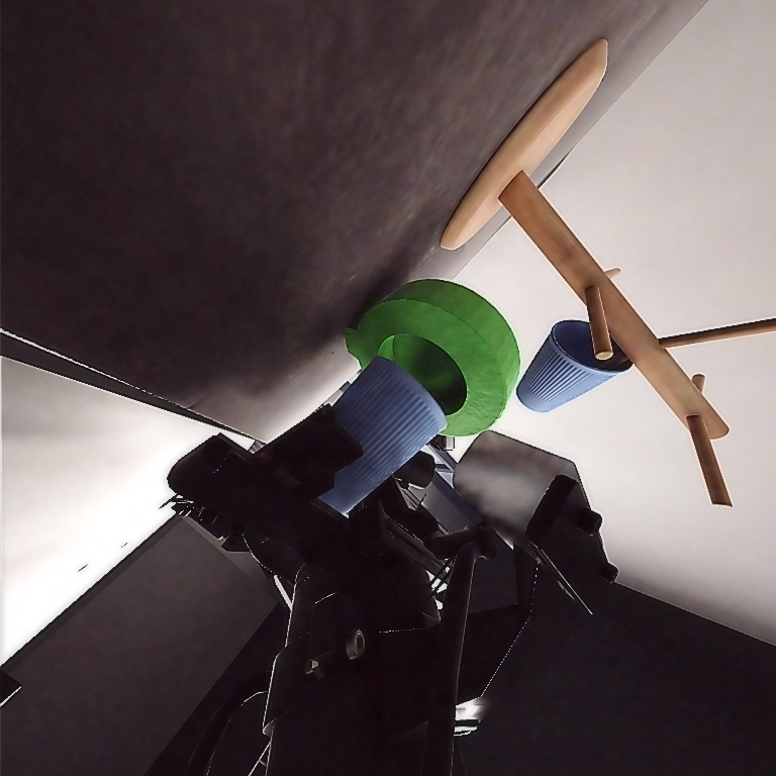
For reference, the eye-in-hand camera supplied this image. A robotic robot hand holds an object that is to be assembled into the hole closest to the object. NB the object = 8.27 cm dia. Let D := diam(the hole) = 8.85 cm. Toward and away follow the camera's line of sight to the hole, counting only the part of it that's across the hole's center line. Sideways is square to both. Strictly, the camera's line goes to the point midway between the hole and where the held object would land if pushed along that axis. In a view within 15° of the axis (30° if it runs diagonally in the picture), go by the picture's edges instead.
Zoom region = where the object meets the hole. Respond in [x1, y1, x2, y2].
[350, 290, 520, 460]
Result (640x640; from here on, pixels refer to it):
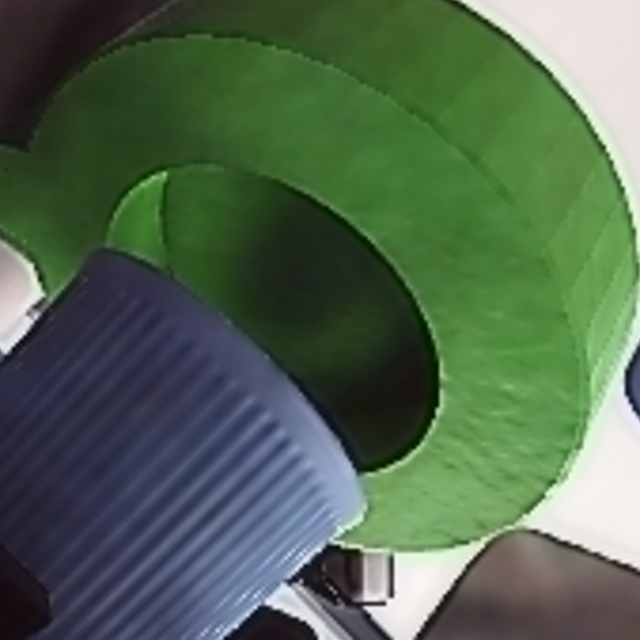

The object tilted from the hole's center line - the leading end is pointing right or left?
right

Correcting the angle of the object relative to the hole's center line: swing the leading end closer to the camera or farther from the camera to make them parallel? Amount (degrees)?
20° farther

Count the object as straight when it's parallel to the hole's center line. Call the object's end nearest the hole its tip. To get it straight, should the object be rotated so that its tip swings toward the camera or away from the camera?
Away from the camera

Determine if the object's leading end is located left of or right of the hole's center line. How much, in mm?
1.3 mm right

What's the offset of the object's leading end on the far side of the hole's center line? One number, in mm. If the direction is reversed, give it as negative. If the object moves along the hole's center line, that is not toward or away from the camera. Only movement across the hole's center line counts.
-0.8
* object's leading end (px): (218, 388)
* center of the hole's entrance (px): (255, 335)
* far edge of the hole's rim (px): (190, 413)
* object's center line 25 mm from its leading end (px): (140, 468)
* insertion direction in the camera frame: [0.58, -0.62, 0.54]
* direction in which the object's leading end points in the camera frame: [0.70, -0.68, 0.21]
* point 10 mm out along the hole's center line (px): (233, 361)
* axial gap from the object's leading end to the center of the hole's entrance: 18.8 mm
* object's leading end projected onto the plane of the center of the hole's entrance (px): (260, 337)
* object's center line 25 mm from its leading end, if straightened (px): (154, 464)
